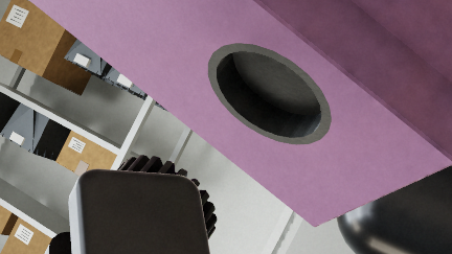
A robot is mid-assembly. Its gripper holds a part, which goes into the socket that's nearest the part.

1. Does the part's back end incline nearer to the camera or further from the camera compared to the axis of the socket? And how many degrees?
nearer, 13°
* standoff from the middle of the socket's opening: 32.6 mm
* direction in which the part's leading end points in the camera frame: [0.50, -0.61, 0.62]

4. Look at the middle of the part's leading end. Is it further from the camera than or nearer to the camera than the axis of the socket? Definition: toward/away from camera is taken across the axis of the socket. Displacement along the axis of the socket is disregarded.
nearer

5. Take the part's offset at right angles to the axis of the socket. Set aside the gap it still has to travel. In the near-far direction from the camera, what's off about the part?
It's too near the camera.
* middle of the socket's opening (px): (267, 96)

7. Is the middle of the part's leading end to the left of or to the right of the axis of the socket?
left
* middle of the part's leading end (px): (167, 198)
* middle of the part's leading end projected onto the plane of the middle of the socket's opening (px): (250, 82)
